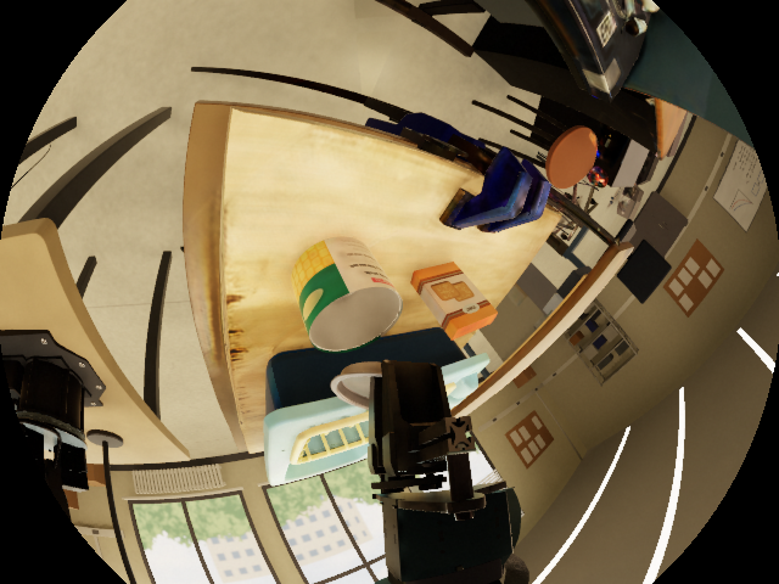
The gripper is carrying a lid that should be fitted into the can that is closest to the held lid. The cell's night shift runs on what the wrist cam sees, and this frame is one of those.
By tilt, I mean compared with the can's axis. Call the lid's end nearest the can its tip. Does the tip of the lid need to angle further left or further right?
Further left

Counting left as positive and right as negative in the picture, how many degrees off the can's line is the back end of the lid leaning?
33°

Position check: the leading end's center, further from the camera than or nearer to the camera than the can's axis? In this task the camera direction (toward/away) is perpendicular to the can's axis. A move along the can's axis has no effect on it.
Further

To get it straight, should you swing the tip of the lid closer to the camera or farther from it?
closer

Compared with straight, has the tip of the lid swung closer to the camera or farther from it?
farther
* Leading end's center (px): (389, 384)
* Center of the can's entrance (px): (357, 321)
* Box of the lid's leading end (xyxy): [341, 361, 438, 401]
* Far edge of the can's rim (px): (367, 342)
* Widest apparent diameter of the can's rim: 96 px
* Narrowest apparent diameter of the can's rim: 53 px
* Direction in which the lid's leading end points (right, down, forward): [0.14, -0.73, 0.67]
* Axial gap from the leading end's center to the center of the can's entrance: 45.6 mm
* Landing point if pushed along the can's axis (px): (358, 325)
